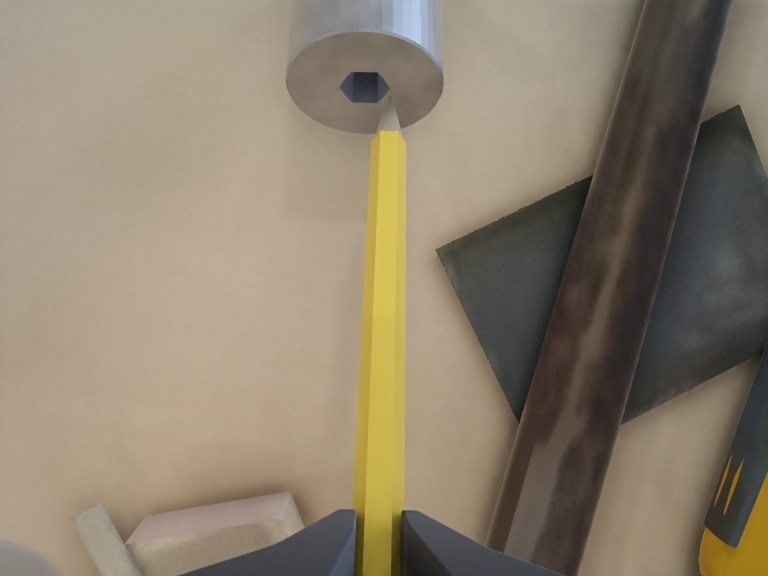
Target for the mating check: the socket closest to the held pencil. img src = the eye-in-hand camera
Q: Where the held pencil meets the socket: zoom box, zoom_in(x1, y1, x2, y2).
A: zoom_in(280, 10, 490, 220)
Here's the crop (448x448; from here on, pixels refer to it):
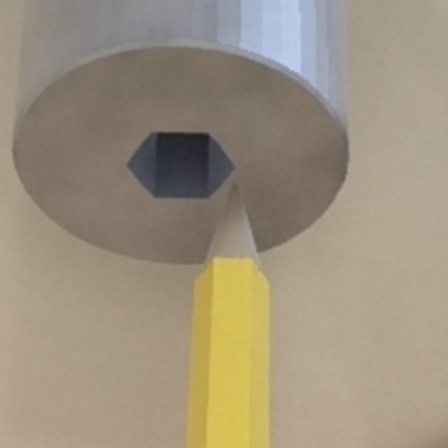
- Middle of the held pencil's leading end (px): (234, 186)
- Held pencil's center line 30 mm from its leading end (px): (229, 377)
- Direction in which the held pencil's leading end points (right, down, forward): [0.02, -0.79, 0.61]
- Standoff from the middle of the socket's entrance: 2.8 mm
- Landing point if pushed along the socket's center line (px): (235, 165)

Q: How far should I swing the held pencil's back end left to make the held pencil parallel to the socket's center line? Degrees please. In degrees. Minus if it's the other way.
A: -1

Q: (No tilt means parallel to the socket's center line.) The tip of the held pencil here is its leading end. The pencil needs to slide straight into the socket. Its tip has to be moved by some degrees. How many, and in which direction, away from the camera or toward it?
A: 14 degrees, toward the camera.

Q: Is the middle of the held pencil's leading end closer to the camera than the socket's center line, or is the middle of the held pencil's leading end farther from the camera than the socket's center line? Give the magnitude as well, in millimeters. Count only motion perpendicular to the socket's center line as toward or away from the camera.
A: Closer, 0.3 mm

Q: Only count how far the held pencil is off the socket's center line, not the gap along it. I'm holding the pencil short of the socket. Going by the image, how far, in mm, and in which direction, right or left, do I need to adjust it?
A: 6.1 mm, left

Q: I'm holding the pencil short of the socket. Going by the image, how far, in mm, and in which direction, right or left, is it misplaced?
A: 6.1 mm, right
